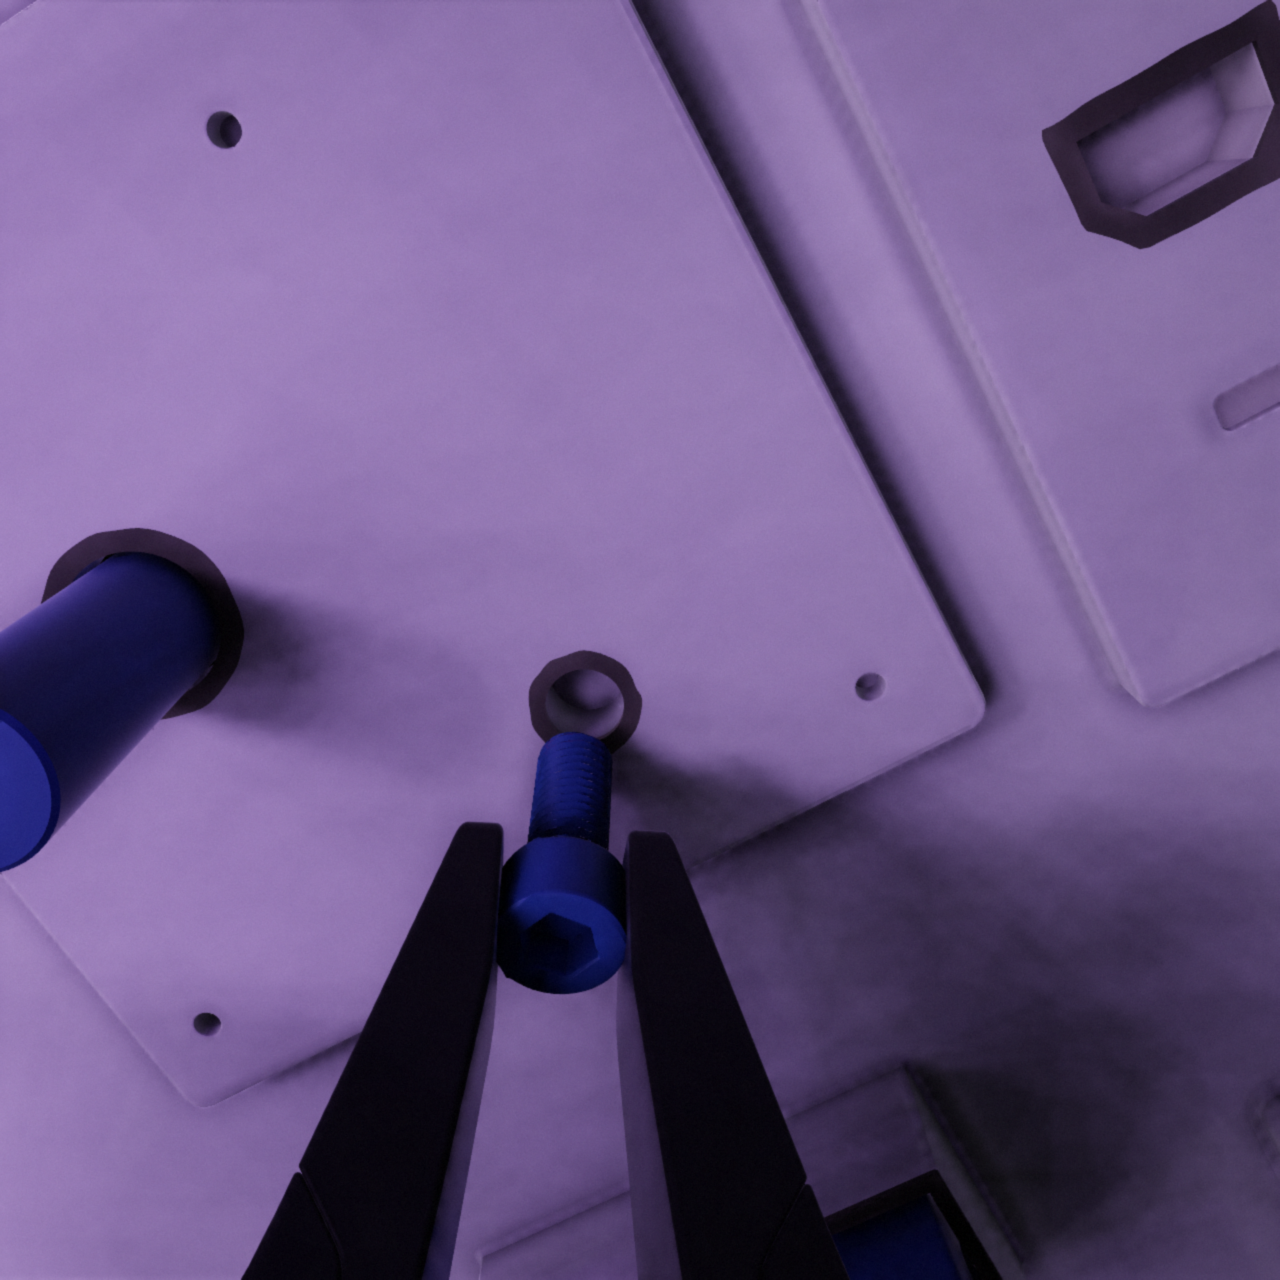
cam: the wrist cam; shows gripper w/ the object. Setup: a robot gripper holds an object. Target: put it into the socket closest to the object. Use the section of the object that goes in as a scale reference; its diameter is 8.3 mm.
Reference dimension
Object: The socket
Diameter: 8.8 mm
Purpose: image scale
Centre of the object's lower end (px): (575, 758)
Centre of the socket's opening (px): (584, 706)
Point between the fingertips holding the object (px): (552, 847)
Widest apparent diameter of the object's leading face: 74 px
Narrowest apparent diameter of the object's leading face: 61 px
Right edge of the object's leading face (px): (612, 762)
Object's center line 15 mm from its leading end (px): (567, 846)
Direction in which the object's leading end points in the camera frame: [0.01, -0.50, 0.87]
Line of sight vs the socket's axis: 22°
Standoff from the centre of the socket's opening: 0.44 cm
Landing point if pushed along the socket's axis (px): (577, 742)
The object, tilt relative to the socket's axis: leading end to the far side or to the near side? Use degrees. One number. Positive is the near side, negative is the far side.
11
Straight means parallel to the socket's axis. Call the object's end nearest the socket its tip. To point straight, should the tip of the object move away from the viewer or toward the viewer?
away
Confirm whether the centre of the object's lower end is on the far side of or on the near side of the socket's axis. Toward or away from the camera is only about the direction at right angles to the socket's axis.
Far side
